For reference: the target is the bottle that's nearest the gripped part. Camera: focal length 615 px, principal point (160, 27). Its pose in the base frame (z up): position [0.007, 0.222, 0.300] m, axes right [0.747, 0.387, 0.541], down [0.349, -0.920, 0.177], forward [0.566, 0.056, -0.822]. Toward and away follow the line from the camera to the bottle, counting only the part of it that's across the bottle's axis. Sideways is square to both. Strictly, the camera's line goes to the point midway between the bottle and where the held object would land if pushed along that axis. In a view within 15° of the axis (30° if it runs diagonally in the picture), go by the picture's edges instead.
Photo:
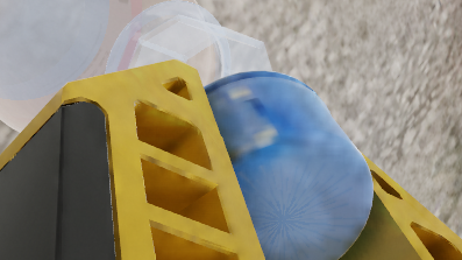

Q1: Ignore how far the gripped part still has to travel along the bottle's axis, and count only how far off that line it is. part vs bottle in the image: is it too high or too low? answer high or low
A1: low

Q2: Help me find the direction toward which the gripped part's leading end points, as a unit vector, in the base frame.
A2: [0.22, 0.35, -0.91]

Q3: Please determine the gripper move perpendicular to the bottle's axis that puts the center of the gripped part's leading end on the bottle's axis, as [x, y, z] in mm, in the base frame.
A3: [-2.0, 6.8, 0.0]

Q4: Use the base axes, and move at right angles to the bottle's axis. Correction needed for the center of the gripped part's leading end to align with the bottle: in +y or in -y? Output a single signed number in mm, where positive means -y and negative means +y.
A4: -6.8

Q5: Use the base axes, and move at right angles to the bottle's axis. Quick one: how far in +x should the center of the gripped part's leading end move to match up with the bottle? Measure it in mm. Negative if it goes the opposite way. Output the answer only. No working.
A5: -2.0

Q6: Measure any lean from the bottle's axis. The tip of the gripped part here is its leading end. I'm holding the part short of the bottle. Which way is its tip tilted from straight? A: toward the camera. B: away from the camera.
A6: B

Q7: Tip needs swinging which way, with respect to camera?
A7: Toward the camera.

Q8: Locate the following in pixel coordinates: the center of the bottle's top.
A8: (224, 98)

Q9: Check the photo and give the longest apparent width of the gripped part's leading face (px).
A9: 180 px

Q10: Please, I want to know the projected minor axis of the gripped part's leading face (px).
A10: 141 px

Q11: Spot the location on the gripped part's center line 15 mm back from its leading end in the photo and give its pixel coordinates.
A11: (274, 203)

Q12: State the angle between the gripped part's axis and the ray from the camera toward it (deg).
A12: 40 degrees

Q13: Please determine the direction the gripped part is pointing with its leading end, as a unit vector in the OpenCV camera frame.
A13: [-0.19, -0.41, 0.89]

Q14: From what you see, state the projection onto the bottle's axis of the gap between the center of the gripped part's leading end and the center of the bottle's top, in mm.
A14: 7.6 mm

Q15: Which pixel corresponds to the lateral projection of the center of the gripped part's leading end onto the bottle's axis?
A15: (251, 109)

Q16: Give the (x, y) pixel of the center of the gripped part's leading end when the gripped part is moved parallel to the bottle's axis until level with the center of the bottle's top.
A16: (217, 134)

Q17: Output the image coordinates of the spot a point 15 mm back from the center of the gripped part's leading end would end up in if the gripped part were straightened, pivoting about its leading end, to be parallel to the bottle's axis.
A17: (305, 179)
